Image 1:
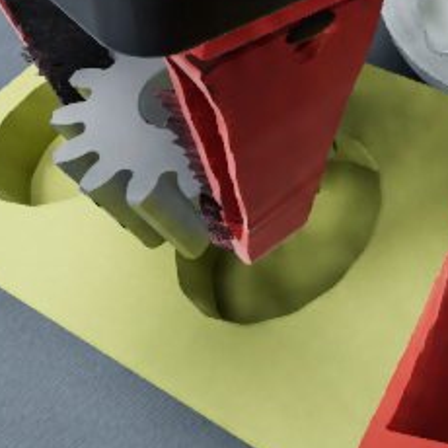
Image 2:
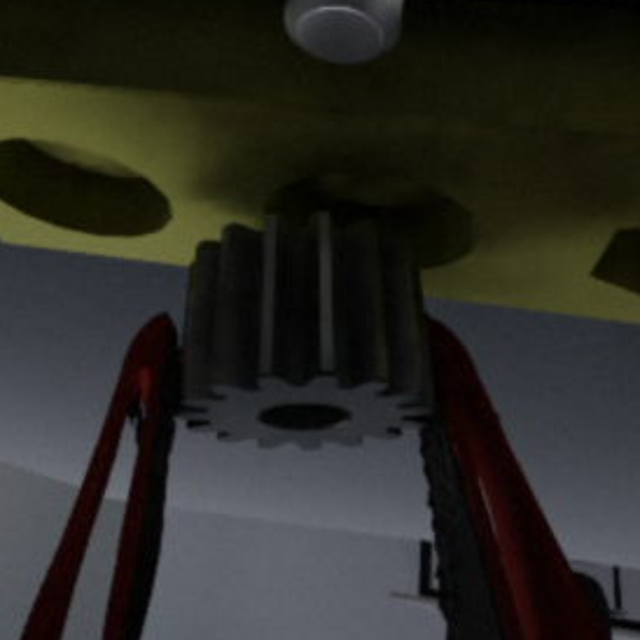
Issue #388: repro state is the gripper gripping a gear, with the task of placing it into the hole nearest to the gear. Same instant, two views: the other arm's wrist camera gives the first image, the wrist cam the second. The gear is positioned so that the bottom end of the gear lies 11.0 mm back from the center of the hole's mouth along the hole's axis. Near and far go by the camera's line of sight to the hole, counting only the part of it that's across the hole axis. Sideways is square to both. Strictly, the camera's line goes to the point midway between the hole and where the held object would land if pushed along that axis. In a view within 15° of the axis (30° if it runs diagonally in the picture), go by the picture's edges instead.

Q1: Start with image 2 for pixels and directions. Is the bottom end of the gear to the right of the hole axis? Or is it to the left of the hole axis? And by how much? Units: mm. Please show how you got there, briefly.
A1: Leading end at (304, 265), hole at (370, 227)
Gap along the axis ≈ 11.0 mm
Pushed straight in, it lands at (313, 211)
Its miss has a component of 58.8 px to the left
Scale that way ≈ 5.04 px/mm
Offset = 58.8 / 5.04 = 11.7 mm
So: 11.7 mm left
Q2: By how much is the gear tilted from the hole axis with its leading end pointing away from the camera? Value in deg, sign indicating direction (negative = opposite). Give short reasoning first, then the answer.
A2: Leading end at (304, 265)
20 mm back along its center line: (304, 380)
If it were straight, that would be at (286, 380)
The difference has a component of 1.8 px nearer to the camera
At about 1.55 px/mm, that's 1.8 / 1.55 = 1.2 mm
Its back end leans asin(1.2 / 20) = 3° that way, so its leading end points further from the camera
So: 3
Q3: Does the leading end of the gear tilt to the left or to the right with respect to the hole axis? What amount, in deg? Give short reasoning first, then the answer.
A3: Leading end at (304, 265)
20 mm back along its center line: (304, 380)
If it were straight, that would be at (286, 380)
The difference has a component of 17.7 px to the right
At about 5.93 px/mm, that's 17.7 / 5.93 = 3.0 mm
Its back end leans asin(3.0 / 20) = 9° that way, so its leading end points to the left
So: 9° left
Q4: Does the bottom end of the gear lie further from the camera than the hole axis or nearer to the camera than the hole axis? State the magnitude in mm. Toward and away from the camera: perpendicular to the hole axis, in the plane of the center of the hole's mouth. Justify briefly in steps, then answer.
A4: Image 2: leading end at (304, 265), hole at (370, 227)
Image 1: leading end at (232, 157), hole at (281, 216)
Let g be the gap along the axis, d the offset away from image 2's camera, and s the offset to the right in image 2
s ≈ -11.7 mm
In image 2 it looks 8.4 mm out along the axis: 0.91 g + 0.41 d + 0.02 s = 8.4
In image 1 it looks -1.5 mm across the axis (down is positive): 0.99 d - 0.17 s = -1.5
Solving: g = 11.1 mm, d = -3.5 mm
So: 3.5 mm nearer
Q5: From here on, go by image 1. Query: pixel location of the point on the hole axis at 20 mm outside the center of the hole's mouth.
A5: (237, 173)
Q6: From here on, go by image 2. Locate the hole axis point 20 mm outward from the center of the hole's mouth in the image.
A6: (360, 330)
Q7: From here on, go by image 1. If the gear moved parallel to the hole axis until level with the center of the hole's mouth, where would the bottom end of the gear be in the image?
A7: (255, 180)
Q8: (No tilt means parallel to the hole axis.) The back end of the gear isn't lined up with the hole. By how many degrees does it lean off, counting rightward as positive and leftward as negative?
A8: +5°
